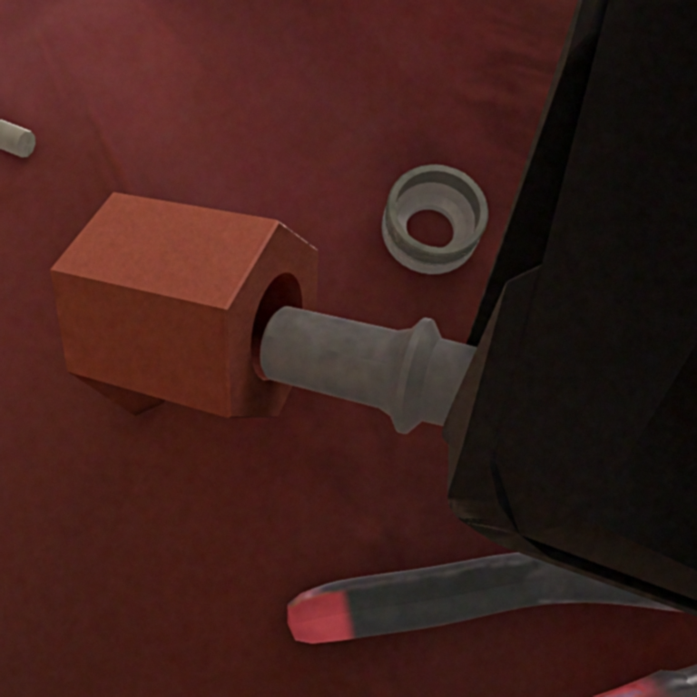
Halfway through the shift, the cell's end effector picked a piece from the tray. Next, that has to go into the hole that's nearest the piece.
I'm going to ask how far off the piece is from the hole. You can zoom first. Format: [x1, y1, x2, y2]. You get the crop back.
[120, 140, 470, 490]
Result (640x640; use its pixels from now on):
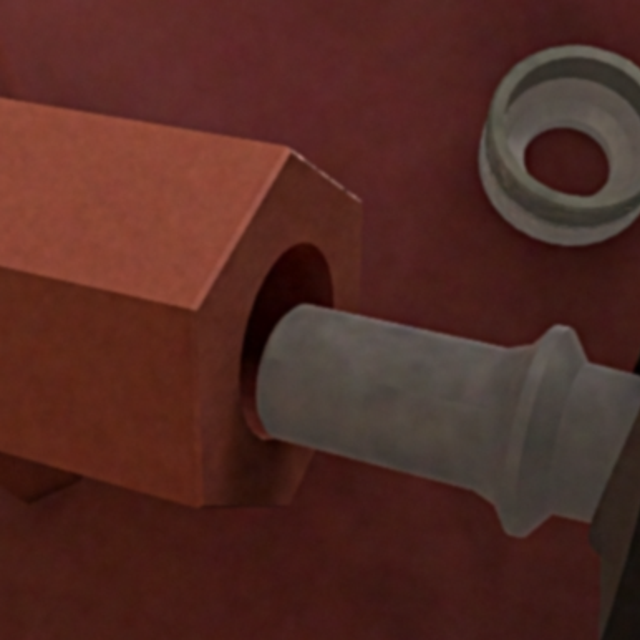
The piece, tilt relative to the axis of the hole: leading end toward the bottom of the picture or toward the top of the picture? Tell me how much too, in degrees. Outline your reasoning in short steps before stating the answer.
Leading end at (285, 369)
30 mm back along its center line: (526, 427)
If it were straight, that would be at (526, 427)
The difference has a component of 0.6 px toward the bottom of the picture
At about 9.01 px/mm, that's 0.6 / 9.01 = 0.1 mm
Its back end leans asin(0.1 / 30) = 0° that way
So: 0 degrees
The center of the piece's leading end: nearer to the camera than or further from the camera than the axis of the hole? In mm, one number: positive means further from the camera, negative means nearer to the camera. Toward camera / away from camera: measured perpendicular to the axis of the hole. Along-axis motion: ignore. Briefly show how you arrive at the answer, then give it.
Leading end at (285, 369), hole at (290, 341)
Gap along the axis ≈ 1.9 mm
Pushed straight in, it lands at (271, 366)
Its miss has a component of 12.9 px nearer to the camera
Scale that way ≈ 3.53 px/mm
Offset = 12.9 / 3.53 = 3.7 mm
So: -3.7
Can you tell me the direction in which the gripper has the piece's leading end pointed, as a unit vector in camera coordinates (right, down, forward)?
[-0.93, -0.22, 0.30]
